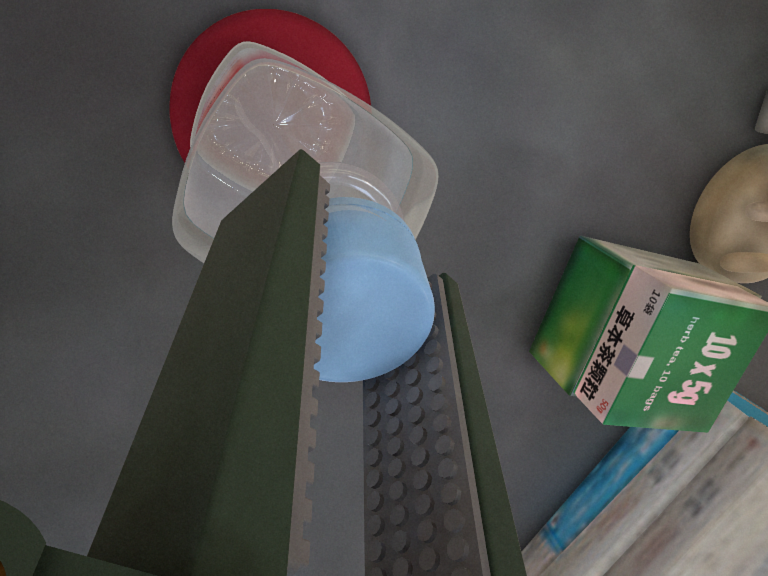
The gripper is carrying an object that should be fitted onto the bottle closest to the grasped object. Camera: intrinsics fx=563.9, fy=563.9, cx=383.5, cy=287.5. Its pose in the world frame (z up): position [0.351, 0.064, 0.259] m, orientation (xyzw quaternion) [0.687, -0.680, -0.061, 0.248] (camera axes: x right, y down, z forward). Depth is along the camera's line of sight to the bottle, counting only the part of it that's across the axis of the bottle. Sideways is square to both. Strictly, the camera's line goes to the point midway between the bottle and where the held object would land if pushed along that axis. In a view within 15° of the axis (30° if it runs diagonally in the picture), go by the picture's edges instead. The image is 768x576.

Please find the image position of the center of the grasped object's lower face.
(341,264)
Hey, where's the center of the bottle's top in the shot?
(330,242)
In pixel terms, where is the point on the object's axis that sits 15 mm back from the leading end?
(349,312)
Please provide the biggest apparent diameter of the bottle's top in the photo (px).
159 px
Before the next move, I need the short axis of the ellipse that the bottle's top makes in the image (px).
146 px
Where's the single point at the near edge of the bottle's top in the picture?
(295,170)
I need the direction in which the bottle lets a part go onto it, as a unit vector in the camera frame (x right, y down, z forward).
[-0.25, -0.42, 0.87]
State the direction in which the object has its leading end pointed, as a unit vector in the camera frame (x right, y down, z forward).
[-0.15, -0.61, 0.78]
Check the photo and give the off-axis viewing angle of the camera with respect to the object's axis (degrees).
35.8°
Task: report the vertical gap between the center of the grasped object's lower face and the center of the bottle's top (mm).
7 mm
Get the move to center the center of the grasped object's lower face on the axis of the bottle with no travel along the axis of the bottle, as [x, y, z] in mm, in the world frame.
[2.2, 1.2, 0.0]
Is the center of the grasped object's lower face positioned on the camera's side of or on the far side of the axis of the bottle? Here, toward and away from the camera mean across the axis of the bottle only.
Far side
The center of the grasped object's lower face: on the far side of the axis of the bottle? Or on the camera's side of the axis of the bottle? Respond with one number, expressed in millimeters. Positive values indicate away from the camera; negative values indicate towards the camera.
+2
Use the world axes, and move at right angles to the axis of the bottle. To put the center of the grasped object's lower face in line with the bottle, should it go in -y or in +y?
+y
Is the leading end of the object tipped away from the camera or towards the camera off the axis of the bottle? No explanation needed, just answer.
Towards
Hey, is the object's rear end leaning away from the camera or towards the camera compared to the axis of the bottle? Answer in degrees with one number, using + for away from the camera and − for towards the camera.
+9.2
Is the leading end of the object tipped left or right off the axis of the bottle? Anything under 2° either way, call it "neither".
Right
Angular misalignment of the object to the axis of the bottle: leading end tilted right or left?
Right
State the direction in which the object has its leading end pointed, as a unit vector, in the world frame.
[0.22, -0.09, -0.97]
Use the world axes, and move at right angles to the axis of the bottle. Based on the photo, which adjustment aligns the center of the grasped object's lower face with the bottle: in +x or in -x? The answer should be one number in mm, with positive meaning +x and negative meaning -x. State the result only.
+2
